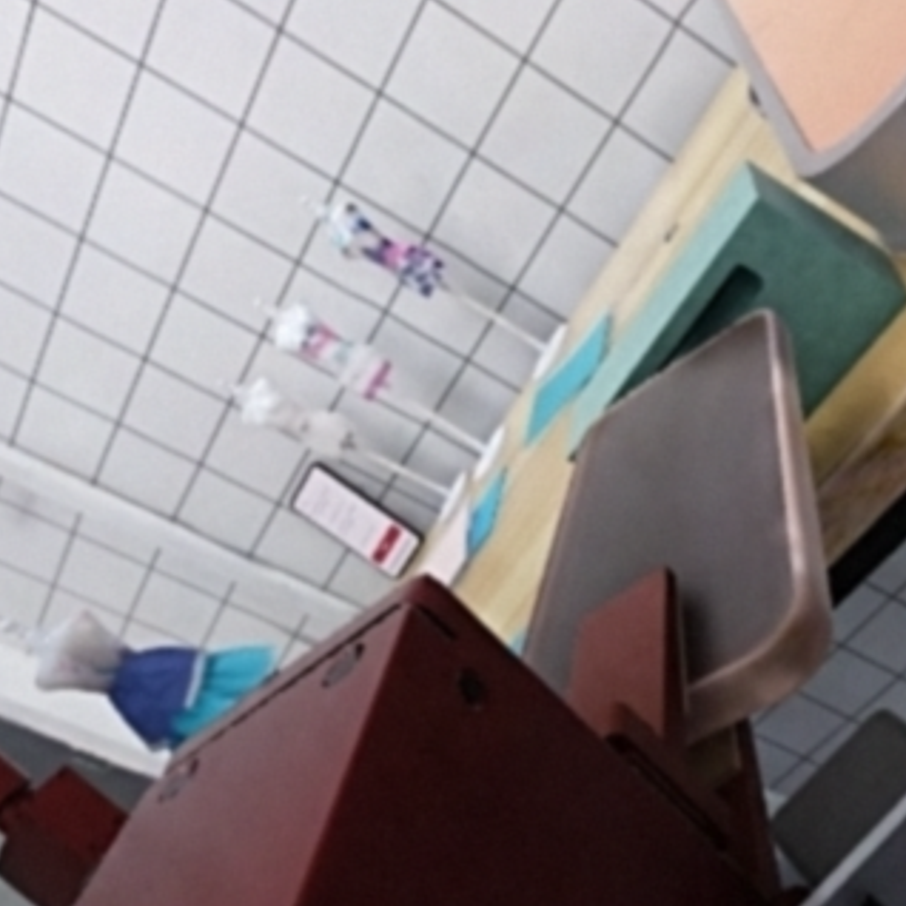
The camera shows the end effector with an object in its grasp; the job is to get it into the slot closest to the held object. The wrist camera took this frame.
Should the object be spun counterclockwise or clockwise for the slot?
Counterclockwise
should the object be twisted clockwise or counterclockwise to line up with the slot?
counterclockwise
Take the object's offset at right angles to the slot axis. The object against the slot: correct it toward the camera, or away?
away
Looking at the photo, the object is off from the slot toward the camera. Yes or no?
Yes
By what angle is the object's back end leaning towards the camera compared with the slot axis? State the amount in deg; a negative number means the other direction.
+4
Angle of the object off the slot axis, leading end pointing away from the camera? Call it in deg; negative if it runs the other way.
+4
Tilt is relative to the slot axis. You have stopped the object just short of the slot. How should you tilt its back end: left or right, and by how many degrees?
Right, 4°
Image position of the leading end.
(682, 374)
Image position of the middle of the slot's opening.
(685, 361)
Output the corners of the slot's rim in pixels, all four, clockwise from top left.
(737, 261), (768, 280), (638, 449), (610, 434)
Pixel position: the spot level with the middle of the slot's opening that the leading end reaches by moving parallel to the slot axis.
(681, 353)
